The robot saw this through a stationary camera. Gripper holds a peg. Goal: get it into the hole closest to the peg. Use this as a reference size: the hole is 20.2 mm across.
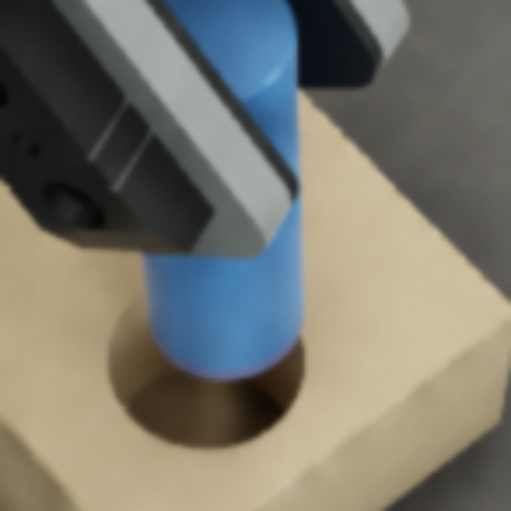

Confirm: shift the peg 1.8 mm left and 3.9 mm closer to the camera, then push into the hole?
No. Tilt the peg's top 3° right and 2° closer to the camera, pivoting on its lower end. Then make that move, and guide it straight in.
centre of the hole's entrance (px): x=206, y=360
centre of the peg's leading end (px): x=226, y=314
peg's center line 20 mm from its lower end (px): x=219, y=208
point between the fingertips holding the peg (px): x=227, y=90
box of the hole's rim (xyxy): [106, 273, 305, 449]
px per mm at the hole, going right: 9.9
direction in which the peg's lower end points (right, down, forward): [0.04, 0.55, 0.83]
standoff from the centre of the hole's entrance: 2.7 mm
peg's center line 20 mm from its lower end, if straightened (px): x=231, y=215
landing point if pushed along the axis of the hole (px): x=225, y=327
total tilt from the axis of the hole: 4°
